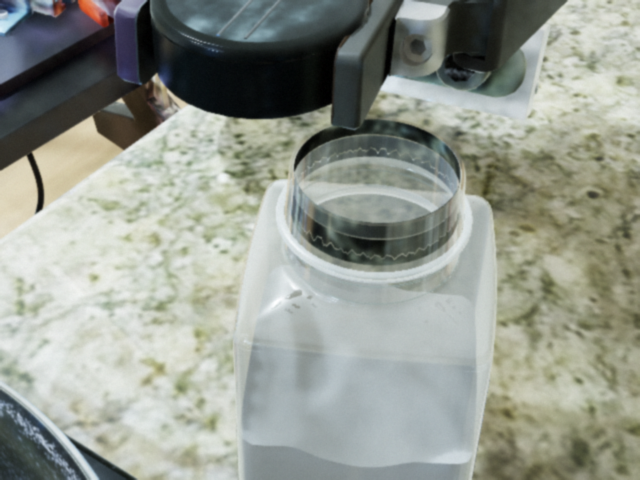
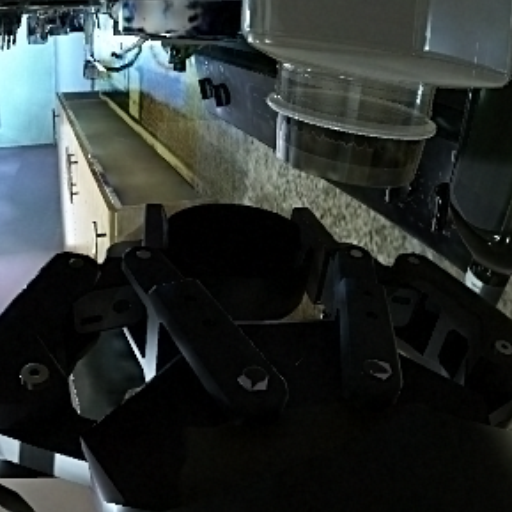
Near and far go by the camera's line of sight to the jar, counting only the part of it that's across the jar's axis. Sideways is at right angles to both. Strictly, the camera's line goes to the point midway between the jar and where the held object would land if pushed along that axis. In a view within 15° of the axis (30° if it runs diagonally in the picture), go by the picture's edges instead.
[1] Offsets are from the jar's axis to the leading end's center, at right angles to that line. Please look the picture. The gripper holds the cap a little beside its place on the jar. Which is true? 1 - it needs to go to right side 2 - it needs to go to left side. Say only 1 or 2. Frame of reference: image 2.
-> 1

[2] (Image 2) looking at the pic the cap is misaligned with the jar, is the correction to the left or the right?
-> to the right
